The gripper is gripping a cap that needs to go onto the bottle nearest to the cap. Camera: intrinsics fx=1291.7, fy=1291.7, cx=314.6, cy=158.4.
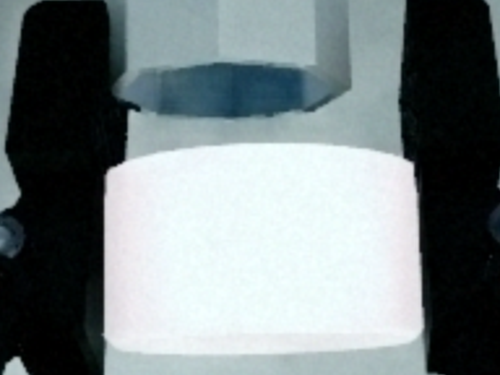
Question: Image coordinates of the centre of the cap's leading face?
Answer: (261, 177)
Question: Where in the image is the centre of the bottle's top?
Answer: (227, 92)
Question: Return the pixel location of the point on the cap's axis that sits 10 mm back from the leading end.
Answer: (264, 281)
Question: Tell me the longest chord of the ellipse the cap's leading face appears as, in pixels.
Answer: 313 px
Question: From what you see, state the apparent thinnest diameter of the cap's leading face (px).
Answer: 61 px
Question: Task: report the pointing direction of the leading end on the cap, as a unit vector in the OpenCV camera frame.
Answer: [-0.03, -0.98, 0.21]
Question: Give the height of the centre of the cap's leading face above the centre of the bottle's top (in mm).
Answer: 9.1 mm
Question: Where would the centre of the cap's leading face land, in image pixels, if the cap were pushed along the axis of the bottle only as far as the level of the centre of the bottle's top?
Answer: (259, 86)
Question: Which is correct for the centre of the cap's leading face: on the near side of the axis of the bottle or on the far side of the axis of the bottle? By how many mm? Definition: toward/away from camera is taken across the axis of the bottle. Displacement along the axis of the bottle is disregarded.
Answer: near side, 2.0 mm
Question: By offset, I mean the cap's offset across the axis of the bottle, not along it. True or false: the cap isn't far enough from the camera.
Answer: True
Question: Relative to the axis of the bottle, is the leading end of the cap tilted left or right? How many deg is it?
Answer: 0°
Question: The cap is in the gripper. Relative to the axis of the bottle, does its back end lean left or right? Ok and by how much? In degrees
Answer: 0°
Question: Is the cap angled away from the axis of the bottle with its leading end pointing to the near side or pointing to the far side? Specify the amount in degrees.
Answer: 0°
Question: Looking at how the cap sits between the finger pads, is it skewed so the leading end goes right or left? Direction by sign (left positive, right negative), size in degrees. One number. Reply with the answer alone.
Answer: 0
